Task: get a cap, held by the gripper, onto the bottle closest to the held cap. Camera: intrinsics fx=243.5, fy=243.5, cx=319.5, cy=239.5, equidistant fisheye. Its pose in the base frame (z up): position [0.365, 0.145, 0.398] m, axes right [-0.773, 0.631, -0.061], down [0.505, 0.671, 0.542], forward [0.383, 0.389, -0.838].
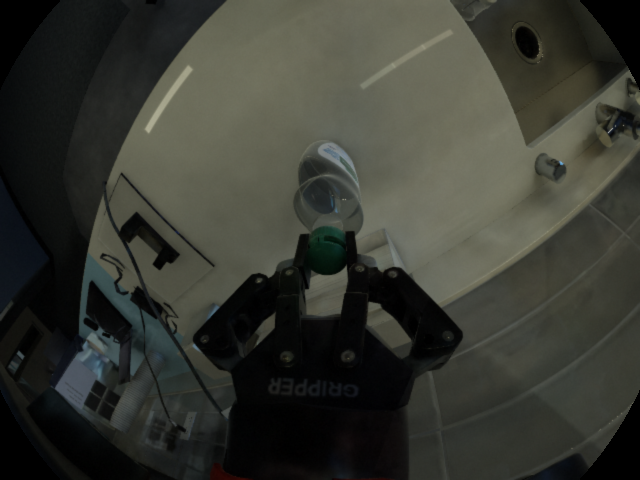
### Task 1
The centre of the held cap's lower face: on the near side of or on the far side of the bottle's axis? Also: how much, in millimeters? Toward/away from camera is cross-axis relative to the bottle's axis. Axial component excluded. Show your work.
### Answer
Leading end at [327, 242], bottle at [328, 227]
Gap along the axis ≈ 13.7 mm
Pushed straight on, it lands at [328, 233]
Its miss has a component of 6.1 px to the far side
Scale that way ≈ 1.1 px/mm
Offset = 6.1 / 1.1 = 5.5 mm
Answer: far side, 5.5 mm
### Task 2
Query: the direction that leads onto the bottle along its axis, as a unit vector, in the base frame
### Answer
[0.00, 0.00, -1.00]
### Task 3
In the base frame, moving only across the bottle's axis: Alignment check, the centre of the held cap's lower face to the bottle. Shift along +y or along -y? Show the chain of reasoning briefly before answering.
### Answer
Move right ≈ -0.5 mm, along [-0.75, 0.66, 0.00]
Move to the far side ≈ -5.5 mm, along [0.66, 0.75, 0.00]
y: -0.5 × 0.66 + -5.5 × 0.75 = -4.5 mm
Answer: -y
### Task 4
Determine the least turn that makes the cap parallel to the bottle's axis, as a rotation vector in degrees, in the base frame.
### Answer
[1, -1, 0]
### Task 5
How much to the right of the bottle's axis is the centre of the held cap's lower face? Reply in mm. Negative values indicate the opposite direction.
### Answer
0.5
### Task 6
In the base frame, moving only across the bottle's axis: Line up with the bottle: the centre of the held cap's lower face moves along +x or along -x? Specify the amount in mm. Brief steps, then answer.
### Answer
Move right ≈ -0.5 mm, along [-0.75, 0.66, 0.00]
Move to the far side ≈ -5.5 mm, along [0.66, 0.75, 0.00]
x: -0.5 × -0.75 + -5.5 × 0.66 = -3.3 mm
Answer: -x, 3.3 mm
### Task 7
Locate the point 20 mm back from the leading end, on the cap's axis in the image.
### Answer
[326, 259]
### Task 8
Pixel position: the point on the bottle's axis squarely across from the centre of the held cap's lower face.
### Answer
[327, 236]
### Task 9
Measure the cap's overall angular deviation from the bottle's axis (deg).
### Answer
1°
